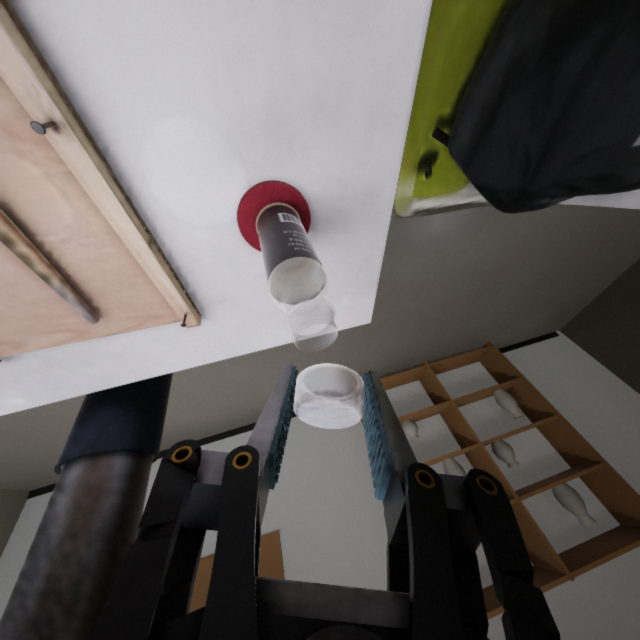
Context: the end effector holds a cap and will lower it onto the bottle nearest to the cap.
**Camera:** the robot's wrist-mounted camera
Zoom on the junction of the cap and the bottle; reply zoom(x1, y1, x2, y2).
zoom(260, 310, 390, 440)
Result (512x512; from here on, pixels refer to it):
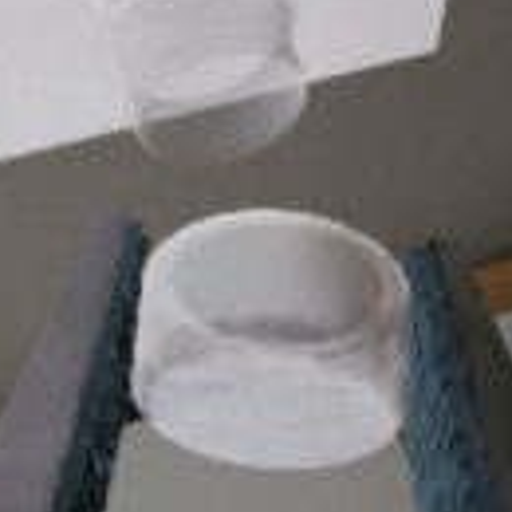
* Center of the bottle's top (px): x=219, y=100
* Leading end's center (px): x=275, y=288
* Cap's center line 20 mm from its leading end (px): x=268, y=410
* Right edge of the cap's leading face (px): x=409, y=281
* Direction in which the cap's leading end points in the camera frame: [0.09, -0.66, 0.75]
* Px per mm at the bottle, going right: 5.4
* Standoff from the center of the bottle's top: 37.8 mm
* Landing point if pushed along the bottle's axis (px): x=215, y=106
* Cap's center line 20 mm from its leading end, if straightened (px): x=316, y=412
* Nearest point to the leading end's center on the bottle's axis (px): x=280, y=283
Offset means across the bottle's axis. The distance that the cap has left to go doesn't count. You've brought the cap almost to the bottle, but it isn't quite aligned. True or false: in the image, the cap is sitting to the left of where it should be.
True
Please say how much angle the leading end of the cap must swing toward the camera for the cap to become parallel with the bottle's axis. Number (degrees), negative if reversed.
11.0
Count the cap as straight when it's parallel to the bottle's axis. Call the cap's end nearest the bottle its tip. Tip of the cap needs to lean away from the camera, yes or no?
No
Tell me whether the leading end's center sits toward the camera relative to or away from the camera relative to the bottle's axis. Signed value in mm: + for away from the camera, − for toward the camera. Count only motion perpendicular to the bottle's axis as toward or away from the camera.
1.4
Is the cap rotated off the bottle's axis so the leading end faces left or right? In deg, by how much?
Right, 18.8 deg
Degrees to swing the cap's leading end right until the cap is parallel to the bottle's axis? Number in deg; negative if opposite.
-18.8
